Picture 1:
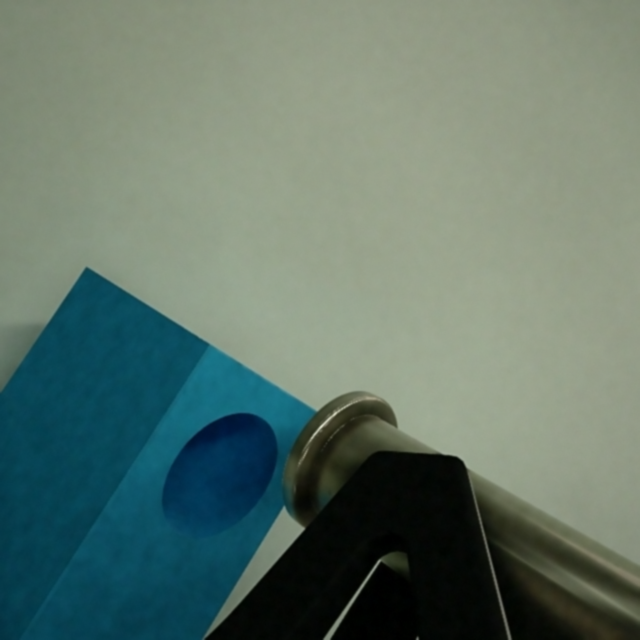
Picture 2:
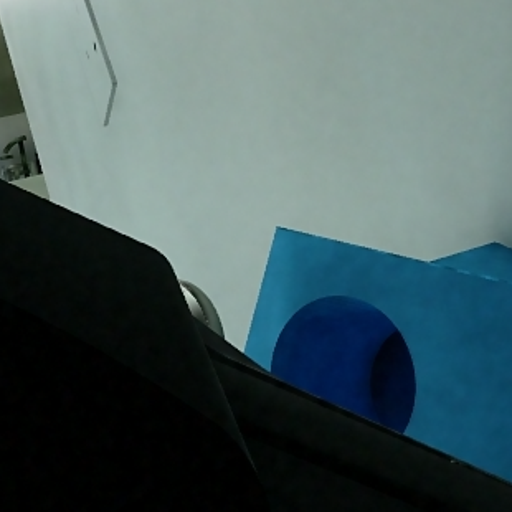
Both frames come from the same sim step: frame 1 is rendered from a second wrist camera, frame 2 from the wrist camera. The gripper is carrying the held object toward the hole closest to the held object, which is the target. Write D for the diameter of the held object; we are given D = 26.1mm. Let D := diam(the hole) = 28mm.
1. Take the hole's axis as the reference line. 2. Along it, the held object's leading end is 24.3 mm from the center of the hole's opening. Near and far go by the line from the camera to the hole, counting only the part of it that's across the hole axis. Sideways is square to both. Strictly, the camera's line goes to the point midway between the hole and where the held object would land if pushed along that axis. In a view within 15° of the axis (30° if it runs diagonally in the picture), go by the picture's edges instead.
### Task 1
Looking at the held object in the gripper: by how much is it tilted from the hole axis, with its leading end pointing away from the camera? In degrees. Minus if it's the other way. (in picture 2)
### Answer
-1

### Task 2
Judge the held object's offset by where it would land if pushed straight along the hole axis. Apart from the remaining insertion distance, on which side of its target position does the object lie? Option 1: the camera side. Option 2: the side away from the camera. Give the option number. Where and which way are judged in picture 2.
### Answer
2

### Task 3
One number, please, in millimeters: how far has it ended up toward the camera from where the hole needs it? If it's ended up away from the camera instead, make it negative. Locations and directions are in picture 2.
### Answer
-16.5 mm
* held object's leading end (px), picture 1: [336, 457]
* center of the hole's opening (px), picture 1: [223, 476]
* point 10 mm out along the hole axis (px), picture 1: [253, 501]
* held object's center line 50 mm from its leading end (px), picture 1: [601, 629]
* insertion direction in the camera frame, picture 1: [-0.66, -0.33, 0.67]
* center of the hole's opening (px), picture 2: [336, 377]
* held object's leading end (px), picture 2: [169, 357]
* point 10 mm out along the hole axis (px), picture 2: [302, 373]
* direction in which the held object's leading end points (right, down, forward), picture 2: [0.75, 0.27, 0.60]
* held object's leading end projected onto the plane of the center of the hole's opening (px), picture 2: [259, 368]
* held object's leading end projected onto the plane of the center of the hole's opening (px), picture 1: [254, 401]
